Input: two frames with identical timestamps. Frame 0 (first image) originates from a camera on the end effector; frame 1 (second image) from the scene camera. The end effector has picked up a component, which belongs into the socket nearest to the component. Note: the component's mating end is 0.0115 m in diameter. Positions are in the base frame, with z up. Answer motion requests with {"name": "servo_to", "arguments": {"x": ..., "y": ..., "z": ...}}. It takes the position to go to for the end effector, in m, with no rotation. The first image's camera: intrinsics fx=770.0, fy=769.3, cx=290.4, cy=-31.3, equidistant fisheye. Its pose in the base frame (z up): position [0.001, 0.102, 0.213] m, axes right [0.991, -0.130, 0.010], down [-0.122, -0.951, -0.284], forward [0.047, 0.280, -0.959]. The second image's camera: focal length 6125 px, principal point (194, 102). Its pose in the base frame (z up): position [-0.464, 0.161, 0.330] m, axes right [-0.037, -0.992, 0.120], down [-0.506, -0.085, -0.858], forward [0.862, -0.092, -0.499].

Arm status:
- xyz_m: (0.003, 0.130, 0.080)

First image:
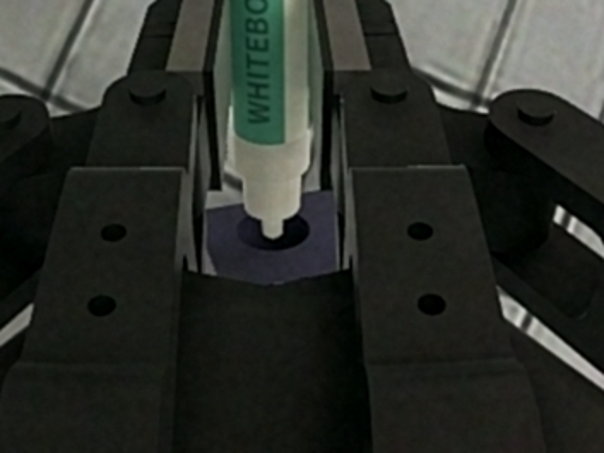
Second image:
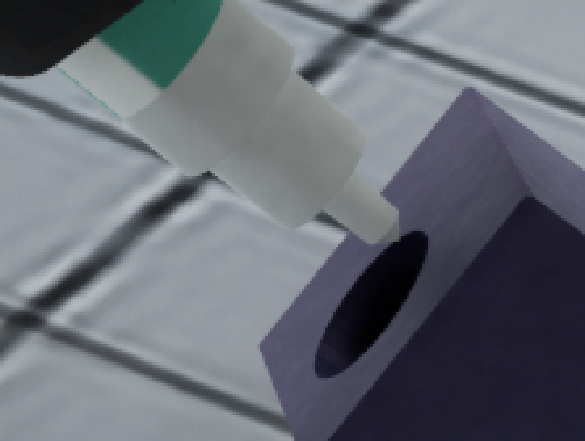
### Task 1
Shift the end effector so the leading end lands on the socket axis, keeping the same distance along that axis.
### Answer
{"name": "servo_to", "arguments": {"x": 0.003, "y": 0.134, "z": 0.074}}
